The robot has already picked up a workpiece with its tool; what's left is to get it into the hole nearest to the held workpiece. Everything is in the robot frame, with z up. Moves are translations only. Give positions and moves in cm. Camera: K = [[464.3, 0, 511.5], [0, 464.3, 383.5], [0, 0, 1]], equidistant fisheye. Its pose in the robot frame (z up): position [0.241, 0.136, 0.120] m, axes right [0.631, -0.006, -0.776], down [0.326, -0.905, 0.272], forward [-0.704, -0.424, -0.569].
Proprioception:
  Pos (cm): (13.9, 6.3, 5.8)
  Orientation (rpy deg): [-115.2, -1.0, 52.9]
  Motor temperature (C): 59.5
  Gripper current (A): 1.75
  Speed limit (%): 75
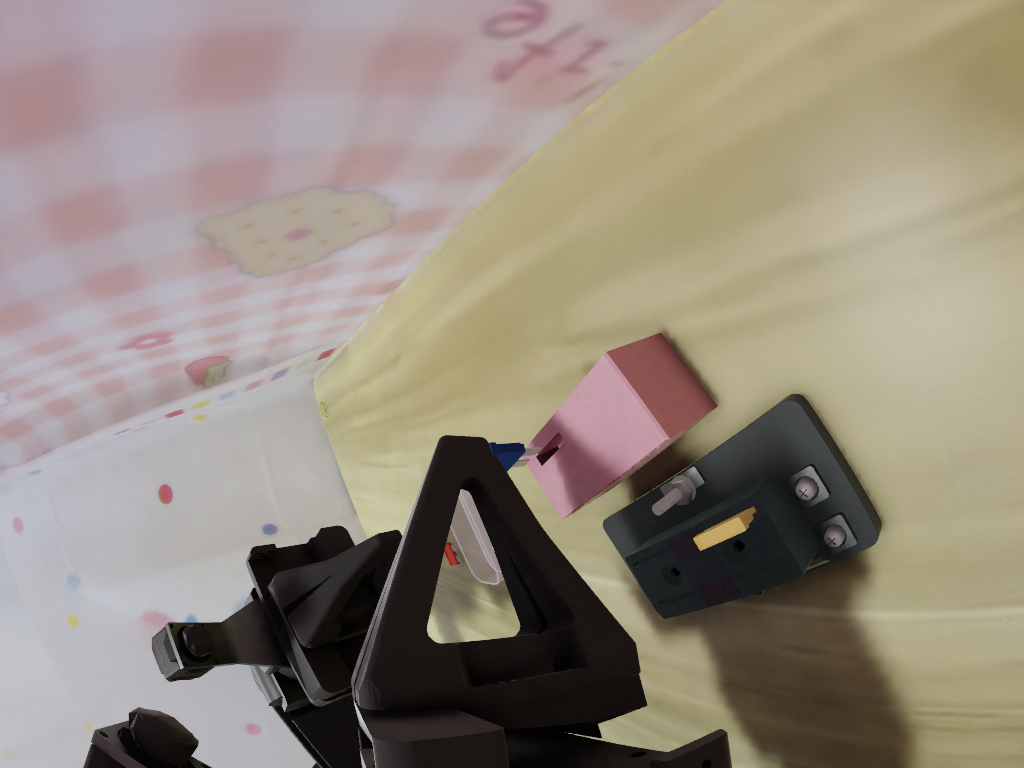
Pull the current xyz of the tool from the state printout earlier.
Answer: (13.9, 6.3, 5.8)
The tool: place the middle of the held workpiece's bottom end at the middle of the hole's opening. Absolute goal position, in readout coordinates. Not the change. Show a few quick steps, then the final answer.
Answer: Now at (13.9, 6.3, 5.8)
Move by (0.0, -0.1, -0.8)
x: 13.9 + 0.0 = 13.9
y: 6.3 - 0.1 = 6.2
z: 5.8 - 0.8 = 5.0
Answer: (13.9, 6.2, 5.0)
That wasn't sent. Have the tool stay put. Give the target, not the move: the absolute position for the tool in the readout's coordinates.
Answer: (13.9, 6.3, 5.8)
